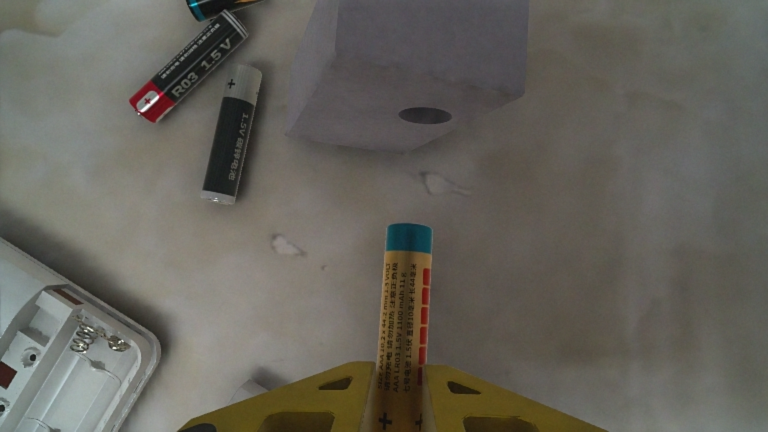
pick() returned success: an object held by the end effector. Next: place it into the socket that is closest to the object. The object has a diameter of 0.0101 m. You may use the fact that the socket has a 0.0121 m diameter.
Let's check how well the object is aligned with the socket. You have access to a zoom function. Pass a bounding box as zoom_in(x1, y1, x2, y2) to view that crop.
zoom_in(220, 72, 580, 432)
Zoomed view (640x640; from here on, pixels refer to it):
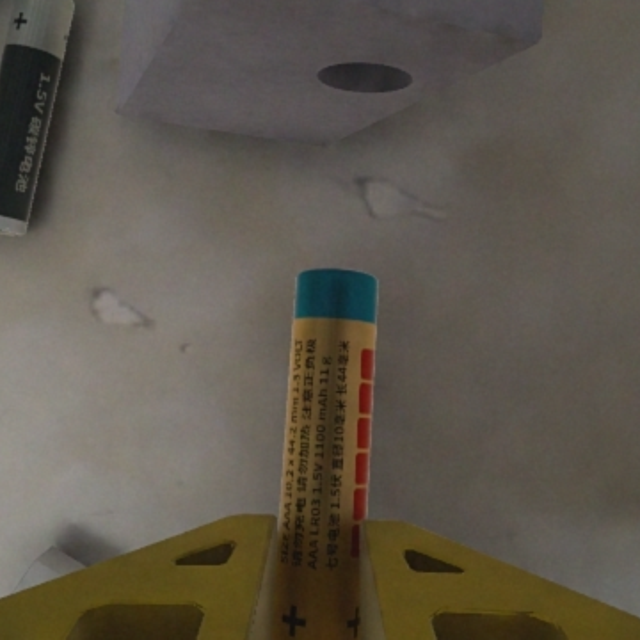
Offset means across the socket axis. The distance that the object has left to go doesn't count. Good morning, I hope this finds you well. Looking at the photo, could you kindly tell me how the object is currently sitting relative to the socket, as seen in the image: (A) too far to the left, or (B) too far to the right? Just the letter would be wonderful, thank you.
A
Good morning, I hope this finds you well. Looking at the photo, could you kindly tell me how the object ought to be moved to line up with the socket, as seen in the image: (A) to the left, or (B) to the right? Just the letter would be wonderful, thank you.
B
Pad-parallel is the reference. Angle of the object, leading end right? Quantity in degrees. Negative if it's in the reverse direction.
2
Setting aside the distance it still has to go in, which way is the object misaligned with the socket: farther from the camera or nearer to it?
Nearer
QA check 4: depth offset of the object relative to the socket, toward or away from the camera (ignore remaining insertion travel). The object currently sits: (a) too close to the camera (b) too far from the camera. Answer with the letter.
a
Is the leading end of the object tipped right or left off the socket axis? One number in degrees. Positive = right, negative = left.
-1
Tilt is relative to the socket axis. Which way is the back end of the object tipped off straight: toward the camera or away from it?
The back end is tipped toward the camera.
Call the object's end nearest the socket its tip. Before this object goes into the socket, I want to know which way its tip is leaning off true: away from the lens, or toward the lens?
Away from the lens
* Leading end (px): (337, 272)
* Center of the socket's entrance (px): (364, 78)
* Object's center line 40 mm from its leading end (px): (316, 620)
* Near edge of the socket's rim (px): (366, 62)
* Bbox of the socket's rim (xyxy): [317, 62, 412, 92]
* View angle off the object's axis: 80 deg
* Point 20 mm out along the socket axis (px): (353, 234)
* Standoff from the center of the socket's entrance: 25.0 mm
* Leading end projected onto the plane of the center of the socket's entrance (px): (351, 73)
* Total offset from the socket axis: 2.5 mm
